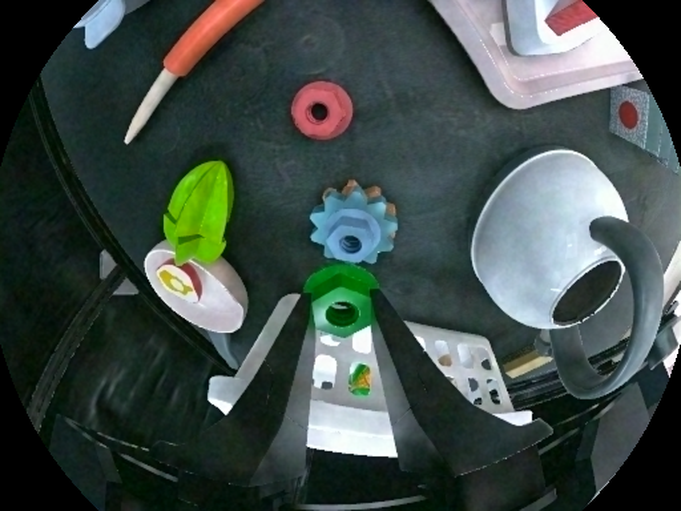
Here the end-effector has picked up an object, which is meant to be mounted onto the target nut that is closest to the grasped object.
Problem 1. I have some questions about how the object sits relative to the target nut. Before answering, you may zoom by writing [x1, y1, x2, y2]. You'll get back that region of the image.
[250, 180, 420, 350]
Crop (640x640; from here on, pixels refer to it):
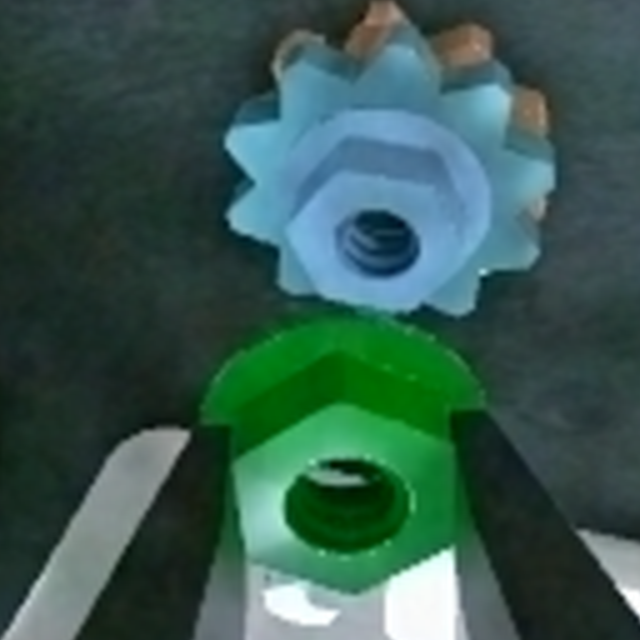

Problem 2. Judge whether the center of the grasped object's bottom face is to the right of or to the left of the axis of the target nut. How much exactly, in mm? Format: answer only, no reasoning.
right, 0.3 mm

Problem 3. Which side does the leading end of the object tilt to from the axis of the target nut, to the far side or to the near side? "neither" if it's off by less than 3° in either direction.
far side

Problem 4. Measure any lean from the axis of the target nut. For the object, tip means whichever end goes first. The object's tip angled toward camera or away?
away

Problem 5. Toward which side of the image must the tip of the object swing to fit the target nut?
Right
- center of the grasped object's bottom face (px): [343, 440]
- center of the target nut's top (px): [376, 245]
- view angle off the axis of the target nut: 38°
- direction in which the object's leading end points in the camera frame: [-0.03, -0.44, 0.90]
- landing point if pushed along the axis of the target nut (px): [377, 248]
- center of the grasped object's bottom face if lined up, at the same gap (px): [341, 437]
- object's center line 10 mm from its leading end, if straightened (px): [331, 509]
